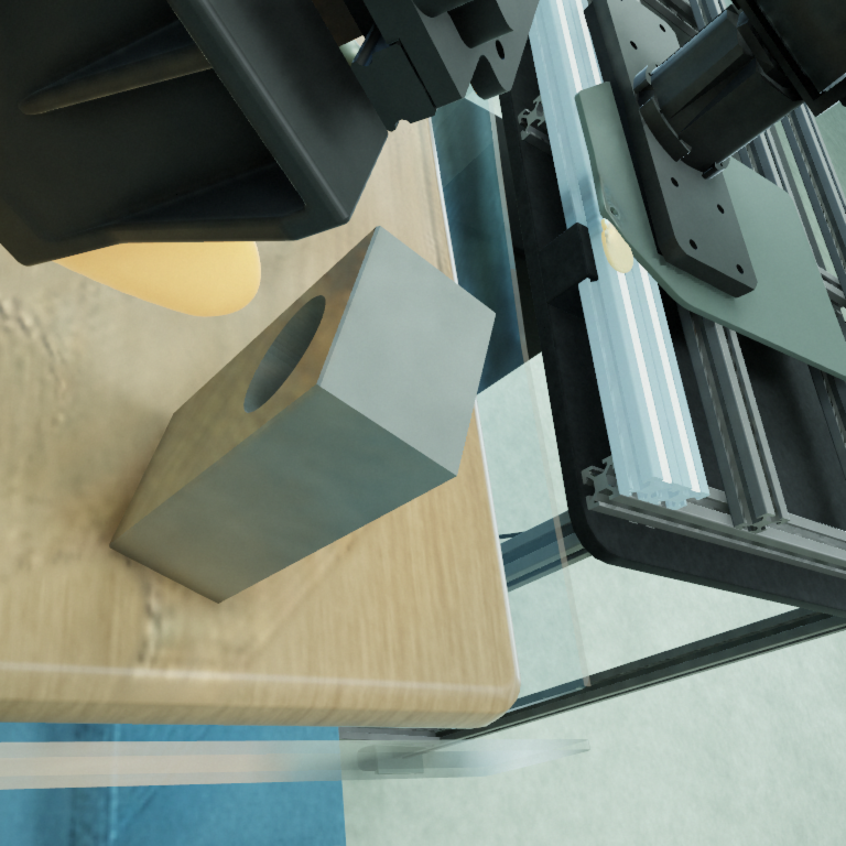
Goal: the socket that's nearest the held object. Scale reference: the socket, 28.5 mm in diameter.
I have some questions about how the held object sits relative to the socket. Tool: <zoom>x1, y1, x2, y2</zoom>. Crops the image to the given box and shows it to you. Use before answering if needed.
<zoom>70, 160, 360, 450</zoom>
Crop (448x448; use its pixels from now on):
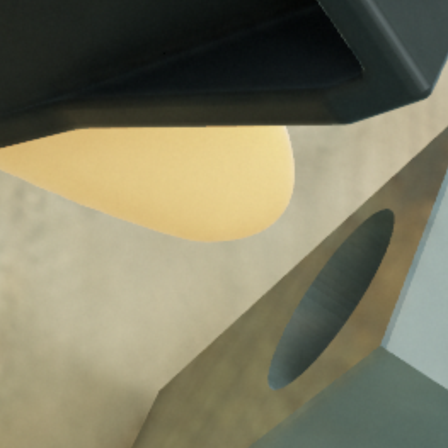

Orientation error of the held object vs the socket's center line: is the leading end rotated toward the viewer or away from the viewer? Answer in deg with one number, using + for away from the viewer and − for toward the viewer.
0

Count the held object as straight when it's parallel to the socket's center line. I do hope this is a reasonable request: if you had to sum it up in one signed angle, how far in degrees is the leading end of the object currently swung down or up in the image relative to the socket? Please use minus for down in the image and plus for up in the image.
-3°
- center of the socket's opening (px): [329, 298]
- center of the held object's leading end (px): [280, 213]
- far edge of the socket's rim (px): [311, 284]
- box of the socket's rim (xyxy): [268, 209, 394, 389]
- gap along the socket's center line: 12 mm
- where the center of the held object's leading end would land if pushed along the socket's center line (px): [355, 264]
